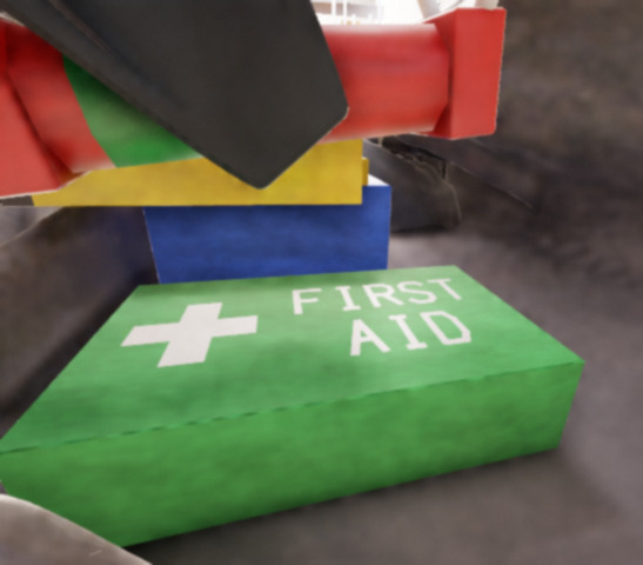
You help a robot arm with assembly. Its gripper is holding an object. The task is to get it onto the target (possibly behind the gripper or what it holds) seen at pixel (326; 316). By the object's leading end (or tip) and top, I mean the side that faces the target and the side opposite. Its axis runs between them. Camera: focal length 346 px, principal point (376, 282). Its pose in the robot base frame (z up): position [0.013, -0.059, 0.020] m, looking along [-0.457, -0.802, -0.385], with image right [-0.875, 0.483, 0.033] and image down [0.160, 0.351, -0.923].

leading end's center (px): (279, 154)
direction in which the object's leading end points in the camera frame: [0.06, 0.87, 0.48]
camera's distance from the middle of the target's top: 8.5 cm
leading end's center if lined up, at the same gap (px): (322, 155)
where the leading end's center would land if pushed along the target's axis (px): (290, 316)

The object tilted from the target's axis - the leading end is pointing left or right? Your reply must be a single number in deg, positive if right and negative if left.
7

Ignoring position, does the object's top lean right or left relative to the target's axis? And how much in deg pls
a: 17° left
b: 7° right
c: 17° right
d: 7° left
d

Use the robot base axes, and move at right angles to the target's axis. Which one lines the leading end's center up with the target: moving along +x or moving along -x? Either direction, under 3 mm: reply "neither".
-x

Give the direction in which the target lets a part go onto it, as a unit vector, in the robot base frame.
[0.00, 0.00, -1.00]

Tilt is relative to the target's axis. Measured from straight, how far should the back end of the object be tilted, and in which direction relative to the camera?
5°, away from the camera

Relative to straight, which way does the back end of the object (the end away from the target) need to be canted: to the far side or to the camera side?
Far side

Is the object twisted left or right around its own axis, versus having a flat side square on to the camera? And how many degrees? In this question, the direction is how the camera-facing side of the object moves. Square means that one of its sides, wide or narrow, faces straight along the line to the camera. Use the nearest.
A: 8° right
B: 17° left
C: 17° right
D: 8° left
A

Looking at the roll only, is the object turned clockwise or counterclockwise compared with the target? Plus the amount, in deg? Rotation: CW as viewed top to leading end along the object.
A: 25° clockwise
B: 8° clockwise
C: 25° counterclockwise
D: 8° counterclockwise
D

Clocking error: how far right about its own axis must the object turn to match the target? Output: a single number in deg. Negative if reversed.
-8

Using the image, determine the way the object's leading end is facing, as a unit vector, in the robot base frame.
[-0.14, -0.05, -0.99]

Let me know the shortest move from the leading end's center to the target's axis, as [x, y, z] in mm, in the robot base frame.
[-7.5, 4.1, 0.0]
